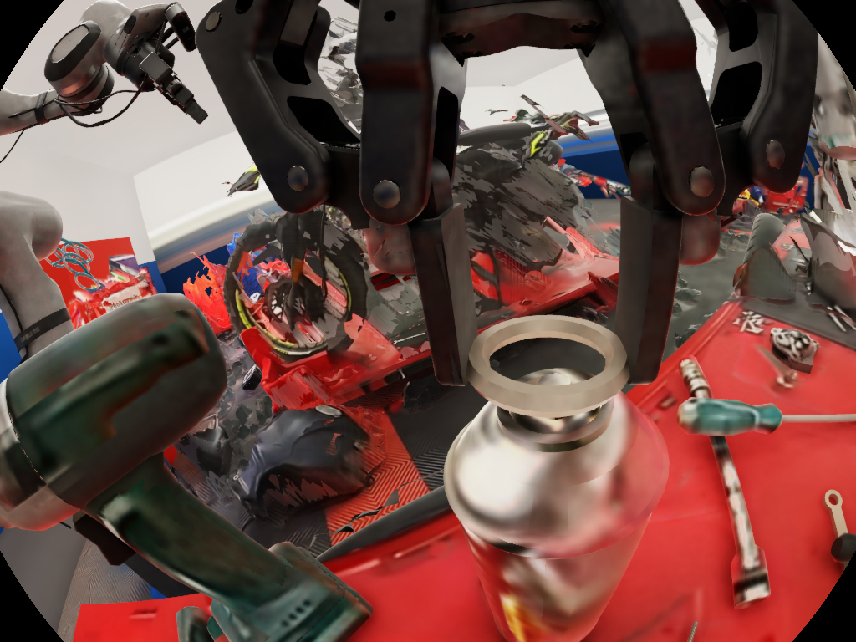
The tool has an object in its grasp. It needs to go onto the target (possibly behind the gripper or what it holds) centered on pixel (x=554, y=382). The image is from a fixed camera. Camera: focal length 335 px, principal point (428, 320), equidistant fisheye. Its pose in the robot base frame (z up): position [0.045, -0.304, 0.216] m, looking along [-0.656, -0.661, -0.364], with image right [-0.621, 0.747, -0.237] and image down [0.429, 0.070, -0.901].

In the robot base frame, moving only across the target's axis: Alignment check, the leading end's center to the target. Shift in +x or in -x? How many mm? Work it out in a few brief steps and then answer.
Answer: Move right ≈ 1.4 mm, along [-0.40, 0.92, 0.00]
Move away from the camera ≈ -3.0 mm, along [-0.92, -0.40, 0.00]
x: 1.4 × -0.4 + -3.0 × -0.92 = 2.2 mm
Final answer: +x, 2.2 mm

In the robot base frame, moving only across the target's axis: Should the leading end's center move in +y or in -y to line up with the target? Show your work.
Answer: Move right ≈ 1.4 mm, along [-0.40, 0.92, 0.00]
Move away from the camera ≈ -3.0 mm, along [-0.92, -0.40, 0.00]
y: 1.4 × 0.92 + -3.0 × -0.4 = 2.5 mm
Final answer: +y

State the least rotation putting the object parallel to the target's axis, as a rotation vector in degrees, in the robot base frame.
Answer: [5, 3, 0]

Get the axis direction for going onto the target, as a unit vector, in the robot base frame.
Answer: [0.00, 0.00, -1.00]

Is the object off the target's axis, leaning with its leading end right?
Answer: no

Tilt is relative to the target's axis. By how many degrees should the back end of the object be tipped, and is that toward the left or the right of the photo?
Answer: 6°, toward the left.

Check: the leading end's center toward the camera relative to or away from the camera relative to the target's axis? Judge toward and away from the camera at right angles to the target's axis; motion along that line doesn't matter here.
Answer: away

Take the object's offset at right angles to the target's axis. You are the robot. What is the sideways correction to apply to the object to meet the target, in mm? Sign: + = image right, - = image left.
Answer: +1.4 mm
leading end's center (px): (547, 366)
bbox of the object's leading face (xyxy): [467, 331, 626, 420]
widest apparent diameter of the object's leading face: 159 px
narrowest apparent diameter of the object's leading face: 89 px
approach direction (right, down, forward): [0.24, 0.90, 0.36]
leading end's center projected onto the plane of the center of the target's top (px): (548, 375)
